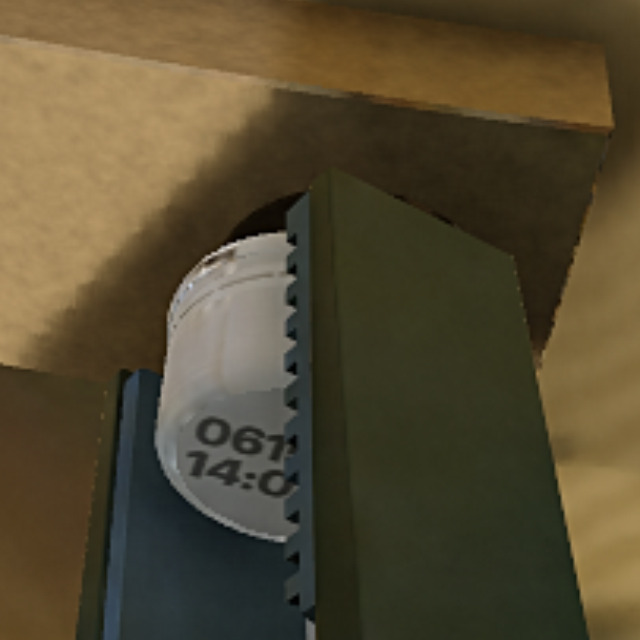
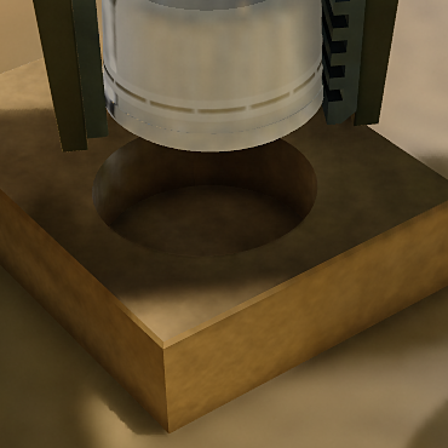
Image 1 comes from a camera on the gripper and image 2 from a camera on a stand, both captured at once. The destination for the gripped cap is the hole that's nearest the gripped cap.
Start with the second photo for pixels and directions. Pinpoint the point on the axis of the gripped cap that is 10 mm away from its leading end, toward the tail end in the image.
(212, 29)
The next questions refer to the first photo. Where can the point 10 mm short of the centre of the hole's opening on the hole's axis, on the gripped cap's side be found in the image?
(346, 352)
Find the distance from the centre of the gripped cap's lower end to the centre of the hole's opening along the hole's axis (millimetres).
11.9
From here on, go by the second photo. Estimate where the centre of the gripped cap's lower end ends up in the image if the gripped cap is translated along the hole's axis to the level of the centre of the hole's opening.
(215, 161)
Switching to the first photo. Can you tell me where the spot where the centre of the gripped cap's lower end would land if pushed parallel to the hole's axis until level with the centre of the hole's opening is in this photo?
(324, 258)
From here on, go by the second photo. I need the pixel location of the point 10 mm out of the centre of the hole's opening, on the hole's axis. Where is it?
(202, 127)
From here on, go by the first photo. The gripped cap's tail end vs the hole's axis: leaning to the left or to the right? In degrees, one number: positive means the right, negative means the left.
0
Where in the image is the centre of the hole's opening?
(352, 291)
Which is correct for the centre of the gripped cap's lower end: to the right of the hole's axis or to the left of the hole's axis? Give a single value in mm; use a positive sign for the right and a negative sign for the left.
-3.7
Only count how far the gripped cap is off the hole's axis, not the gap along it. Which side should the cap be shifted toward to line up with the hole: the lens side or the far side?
the far side
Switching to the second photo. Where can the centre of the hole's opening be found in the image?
(204, 185)
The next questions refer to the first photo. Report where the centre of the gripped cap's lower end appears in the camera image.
(315, 331)
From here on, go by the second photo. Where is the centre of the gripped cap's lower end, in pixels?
(213, 92)
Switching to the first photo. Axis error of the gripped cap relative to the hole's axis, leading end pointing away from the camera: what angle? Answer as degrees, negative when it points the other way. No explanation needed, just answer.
0
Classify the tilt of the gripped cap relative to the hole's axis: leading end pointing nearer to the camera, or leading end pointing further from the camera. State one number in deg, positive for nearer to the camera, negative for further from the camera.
0
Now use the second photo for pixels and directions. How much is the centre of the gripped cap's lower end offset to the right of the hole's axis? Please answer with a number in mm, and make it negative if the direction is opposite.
1.8
